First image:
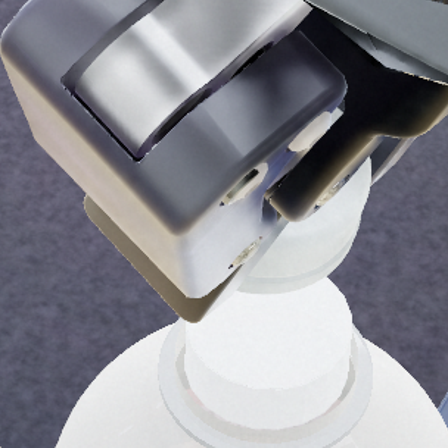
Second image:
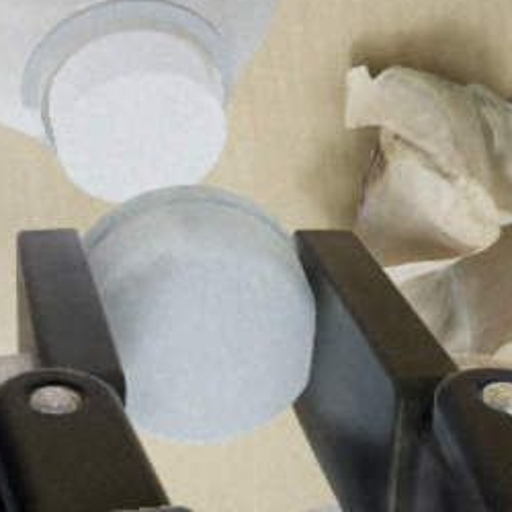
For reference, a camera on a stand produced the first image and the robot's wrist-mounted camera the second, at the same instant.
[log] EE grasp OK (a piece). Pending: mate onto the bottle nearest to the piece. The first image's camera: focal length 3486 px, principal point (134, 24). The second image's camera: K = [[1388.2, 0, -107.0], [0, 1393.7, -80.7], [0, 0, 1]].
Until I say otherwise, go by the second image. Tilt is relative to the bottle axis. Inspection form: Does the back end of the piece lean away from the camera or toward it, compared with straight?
The back end leans 12° toward the camera.
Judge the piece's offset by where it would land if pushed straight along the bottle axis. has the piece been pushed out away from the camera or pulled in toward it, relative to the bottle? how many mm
pushed out away from the camera, 3.8 mm
